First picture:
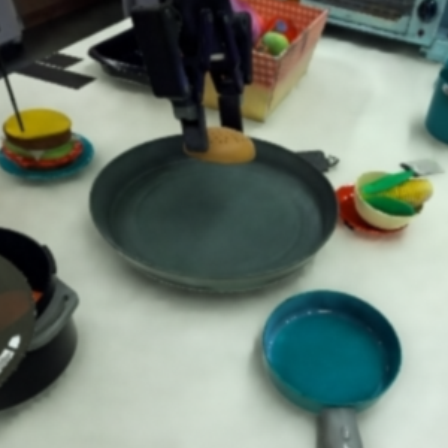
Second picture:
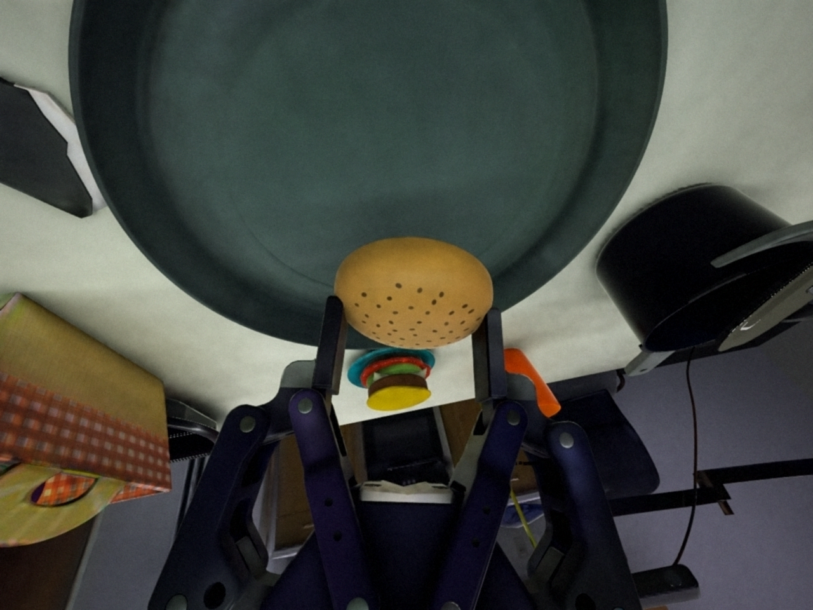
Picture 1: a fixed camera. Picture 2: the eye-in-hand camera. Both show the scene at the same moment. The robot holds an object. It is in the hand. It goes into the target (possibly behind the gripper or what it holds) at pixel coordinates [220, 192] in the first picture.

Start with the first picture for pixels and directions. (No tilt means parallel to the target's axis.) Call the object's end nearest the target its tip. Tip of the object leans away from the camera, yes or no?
No
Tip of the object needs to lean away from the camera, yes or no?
Yes
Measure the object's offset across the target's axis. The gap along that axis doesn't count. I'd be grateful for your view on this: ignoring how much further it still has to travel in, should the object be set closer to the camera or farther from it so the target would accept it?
closer
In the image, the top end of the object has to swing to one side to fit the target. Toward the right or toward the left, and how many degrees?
Toward the left, 4°
